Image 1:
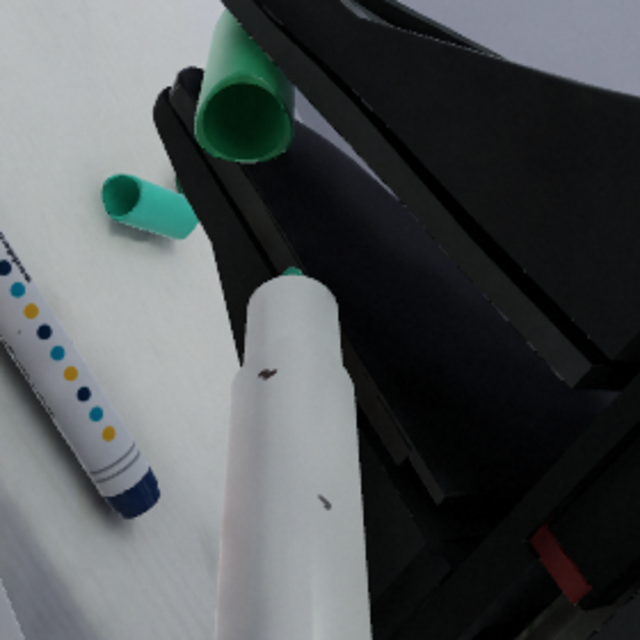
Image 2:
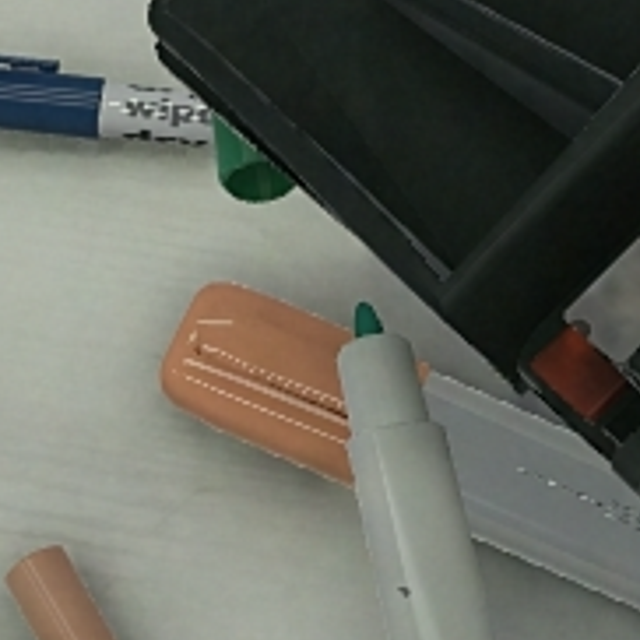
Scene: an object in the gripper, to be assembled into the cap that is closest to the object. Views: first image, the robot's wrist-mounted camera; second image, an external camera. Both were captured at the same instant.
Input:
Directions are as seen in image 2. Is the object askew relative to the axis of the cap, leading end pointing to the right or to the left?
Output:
Left
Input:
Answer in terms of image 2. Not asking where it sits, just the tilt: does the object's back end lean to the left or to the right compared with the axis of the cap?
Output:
Right
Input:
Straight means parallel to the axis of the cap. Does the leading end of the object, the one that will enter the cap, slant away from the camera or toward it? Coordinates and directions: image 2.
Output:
toward
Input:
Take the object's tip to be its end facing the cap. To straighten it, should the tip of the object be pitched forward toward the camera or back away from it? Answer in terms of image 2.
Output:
The tip should be pitched back away from the camera.
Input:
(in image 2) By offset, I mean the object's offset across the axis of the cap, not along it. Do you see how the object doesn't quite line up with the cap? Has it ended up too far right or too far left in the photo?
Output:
It's ended up too far right.
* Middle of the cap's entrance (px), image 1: [244, 122]
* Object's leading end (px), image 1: [292, 270]
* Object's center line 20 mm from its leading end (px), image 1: [292, 397]
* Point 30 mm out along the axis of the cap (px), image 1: [230, 251]
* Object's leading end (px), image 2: [362, 301]
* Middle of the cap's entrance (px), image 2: [262, 181]
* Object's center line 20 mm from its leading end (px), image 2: [396, 450]
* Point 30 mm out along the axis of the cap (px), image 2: [287, 388]
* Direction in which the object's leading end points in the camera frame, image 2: [-0.14, -0.92, 0.37]
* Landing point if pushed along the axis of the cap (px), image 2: [342, 171]
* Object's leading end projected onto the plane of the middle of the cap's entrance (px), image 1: [293, 187]
